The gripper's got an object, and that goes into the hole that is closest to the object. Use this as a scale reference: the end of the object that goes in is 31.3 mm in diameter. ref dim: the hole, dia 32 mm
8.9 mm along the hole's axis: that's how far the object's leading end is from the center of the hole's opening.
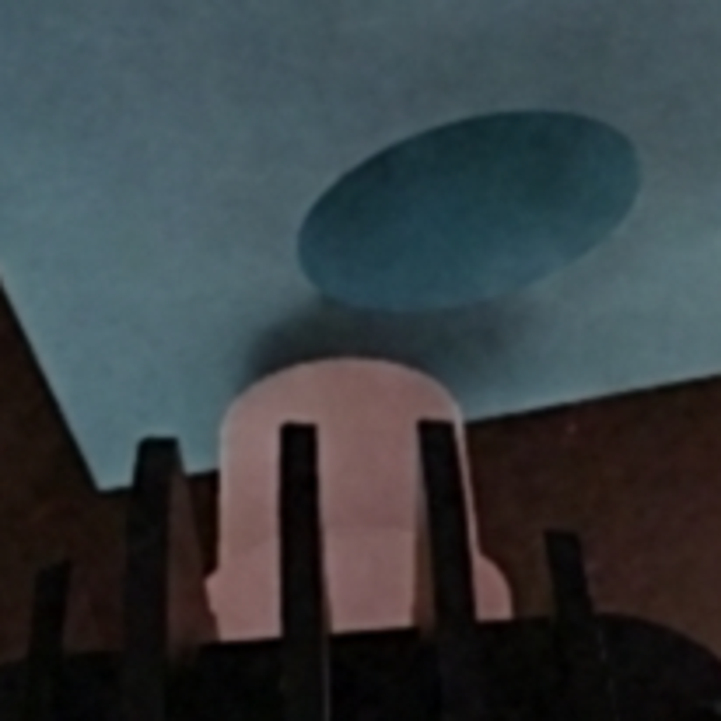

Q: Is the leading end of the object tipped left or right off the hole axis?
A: Right
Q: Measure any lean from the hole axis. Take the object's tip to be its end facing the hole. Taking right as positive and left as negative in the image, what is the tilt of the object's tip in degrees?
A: 6°
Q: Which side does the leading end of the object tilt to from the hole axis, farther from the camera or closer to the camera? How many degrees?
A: Farther, 10°
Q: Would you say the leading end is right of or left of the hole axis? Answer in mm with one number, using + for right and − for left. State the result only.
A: -15.9
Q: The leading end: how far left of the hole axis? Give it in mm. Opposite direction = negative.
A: 15.9
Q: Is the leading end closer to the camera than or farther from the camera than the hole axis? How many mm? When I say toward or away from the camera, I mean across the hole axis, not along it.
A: Farther, 17.2 mm
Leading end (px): [340, 423]
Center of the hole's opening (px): [468, 221]
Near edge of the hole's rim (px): [458, 120]
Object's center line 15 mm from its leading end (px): [348, 555]
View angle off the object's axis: 58°
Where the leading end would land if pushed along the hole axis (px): [325, 343]
